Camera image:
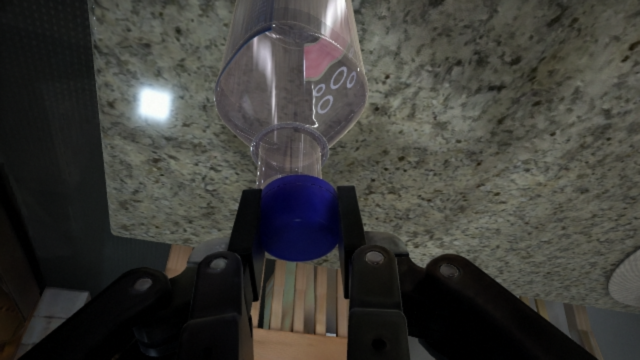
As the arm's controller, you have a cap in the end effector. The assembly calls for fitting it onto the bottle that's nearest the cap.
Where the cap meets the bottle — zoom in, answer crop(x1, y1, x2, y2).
crop(210, 110, 380, 280)
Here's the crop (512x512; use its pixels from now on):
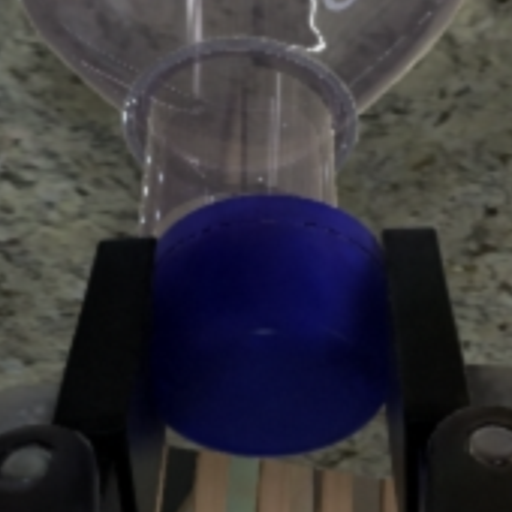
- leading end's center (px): [268, 271]
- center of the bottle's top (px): [238, 248]
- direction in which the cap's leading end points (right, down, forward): [-0.04, -0.75, 0.66]
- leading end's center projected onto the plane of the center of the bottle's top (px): [268, 262]
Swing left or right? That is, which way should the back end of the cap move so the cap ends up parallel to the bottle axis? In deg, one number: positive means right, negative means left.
0
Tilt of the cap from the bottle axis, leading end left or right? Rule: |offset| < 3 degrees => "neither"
neither
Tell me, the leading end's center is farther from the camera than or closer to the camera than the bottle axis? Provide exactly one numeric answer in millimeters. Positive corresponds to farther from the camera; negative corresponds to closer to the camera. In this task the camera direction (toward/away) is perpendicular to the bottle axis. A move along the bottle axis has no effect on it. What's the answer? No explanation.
3
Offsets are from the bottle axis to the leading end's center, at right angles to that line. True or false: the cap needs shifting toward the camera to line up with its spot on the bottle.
True
